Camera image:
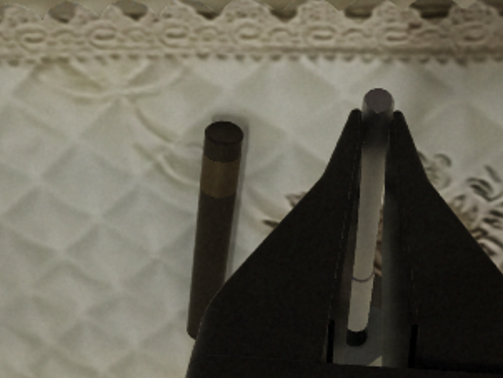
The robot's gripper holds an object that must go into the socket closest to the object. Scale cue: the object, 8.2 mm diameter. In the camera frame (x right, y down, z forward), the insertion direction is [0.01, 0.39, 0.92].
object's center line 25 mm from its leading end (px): (358, 296)
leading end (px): (356, 320)
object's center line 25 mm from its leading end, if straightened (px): (357, 304)
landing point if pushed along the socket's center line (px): (355, 332)

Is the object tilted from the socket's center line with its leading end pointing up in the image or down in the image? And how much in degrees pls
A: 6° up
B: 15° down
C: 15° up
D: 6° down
D

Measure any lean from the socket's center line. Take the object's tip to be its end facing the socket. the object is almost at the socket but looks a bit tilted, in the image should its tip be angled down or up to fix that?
its tip should be angled up.

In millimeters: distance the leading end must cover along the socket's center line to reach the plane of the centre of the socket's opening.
Hard to tell when looking along the axis: roughly 0 to 26 mm. A side view would help.
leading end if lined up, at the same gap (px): (355, 321)

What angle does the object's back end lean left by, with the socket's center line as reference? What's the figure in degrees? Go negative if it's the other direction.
-1
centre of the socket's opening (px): (354, 333)
